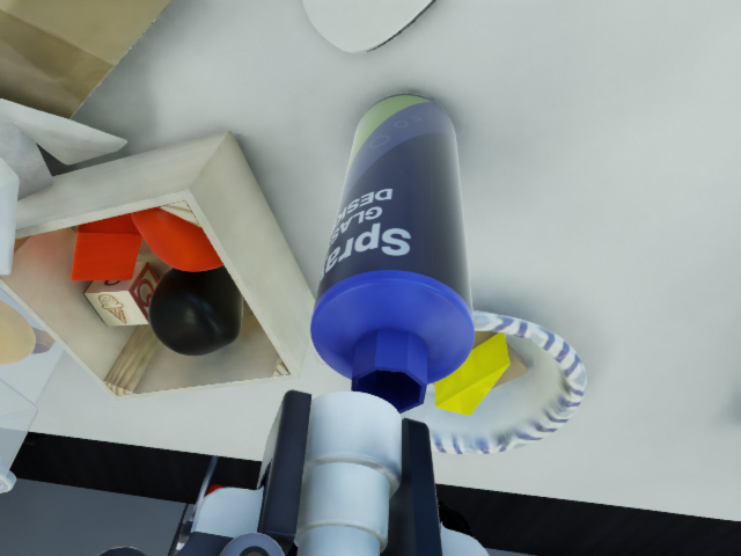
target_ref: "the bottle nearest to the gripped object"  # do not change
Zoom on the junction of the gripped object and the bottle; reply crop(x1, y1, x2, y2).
crop(160, 226, 490, 556)
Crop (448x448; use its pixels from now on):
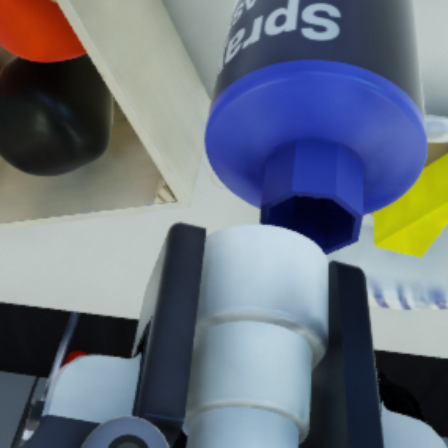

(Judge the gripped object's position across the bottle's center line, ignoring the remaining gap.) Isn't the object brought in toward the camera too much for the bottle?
No

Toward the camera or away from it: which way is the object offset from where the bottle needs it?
Away

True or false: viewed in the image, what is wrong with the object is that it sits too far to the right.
False

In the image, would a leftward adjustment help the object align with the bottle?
No

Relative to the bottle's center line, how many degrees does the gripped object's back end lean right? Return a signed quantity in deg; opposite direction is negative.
2

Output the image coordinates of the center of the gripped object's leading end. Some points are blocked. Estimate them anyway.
(259, 265)

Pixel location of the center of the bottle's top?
(310, 224)

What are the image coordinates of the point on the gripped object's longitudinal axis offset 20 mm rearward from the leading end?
(251, 364)

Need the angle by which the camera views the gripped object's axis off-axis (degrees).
57

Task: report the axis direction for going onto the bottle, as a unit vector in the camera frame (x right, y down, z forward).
[0.08, -0.65, 0.75]

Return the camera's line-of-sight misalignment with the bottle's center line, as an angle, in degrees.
54

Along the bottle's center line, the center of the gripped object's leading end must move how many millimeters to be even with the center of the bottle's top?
9.6 mm

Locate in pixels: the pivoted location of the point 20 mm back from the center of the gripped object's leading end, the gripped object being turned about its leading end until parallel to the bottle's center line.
(246, 365)

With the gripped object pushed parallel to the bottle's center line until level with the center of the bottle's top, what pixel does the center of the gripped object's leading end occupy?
(264, 225)

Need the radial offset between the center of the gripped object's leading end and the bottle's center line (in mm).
9.6

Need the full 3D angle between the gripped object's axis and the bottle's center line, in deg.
2
